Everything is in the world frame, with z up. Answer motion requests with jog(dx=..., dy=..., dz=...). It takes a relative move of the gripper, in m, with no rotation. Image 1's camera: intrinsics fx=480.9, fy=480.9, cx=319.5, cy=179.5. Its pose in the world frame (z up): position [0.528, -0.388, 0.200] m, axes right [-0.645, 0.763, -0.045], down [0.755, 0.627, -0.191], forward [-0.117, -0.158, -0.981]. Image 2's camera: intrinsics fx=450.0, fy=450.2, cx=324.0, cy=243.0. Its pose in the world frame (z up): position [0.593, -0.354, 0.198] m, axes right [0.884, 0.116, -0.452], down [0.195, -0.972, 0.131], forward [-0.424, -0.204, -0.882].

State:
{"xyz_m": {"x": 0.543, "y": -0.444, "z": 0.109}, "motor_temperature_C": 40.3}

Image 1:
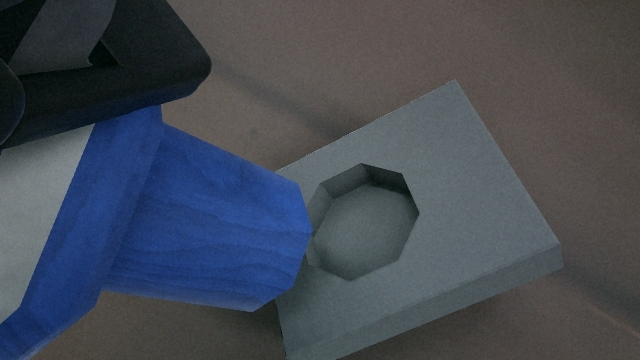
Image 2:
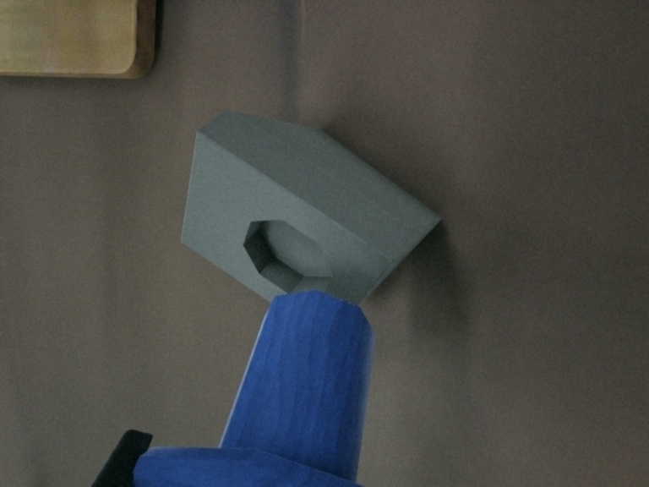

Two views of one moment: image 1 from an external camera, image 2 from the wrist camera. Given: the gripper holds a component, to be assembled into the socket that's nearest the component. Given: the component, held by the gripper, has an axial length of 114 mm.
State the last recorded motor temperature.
40.3 C
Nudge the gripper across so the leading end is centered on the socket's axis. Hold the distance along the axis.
jog(dx=-0.022, dy=0.006, dz=0.003)
